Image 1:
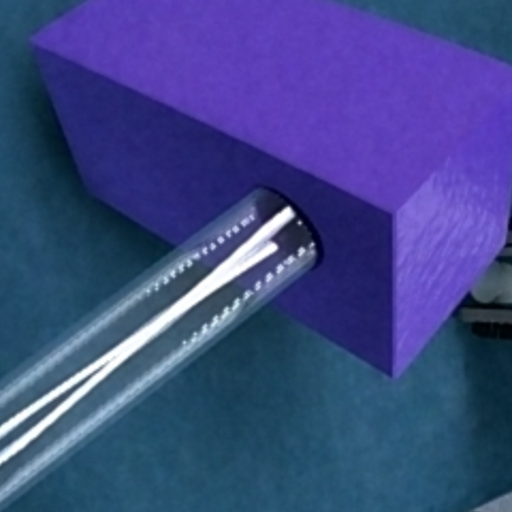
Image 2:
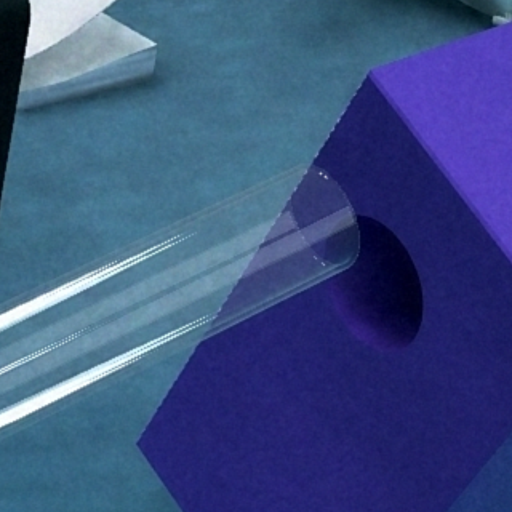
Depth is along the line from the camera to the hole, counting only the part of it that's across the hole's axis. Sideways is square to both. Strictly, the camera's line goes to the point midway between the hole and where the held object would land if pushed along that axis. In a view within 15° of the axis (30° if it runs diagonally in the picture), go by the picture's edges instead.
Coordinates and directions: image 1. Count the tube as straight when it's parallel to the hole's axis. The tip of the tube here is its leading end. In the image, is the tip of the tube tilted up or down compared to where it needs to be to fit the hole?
down
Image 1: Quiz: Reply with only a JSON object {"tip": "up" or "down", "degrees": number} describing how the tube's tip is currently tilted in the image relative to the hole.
{"tip": "down", "degrees": 6}
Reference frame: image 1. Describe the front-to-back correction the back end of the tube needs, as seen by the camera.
Leaning toward the camera
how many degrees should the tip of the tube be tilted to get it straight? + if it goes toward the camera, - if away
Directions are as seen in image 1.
-5°
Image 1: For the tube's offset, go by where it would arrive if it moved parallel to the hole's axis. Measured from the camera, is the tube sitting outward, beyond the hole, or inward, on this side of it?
Inward
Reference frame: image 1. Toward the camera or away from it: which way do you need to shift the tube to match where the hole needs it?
Away
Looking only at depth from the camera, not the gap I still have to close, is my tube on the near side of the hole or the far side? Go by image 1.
It's on the near side.
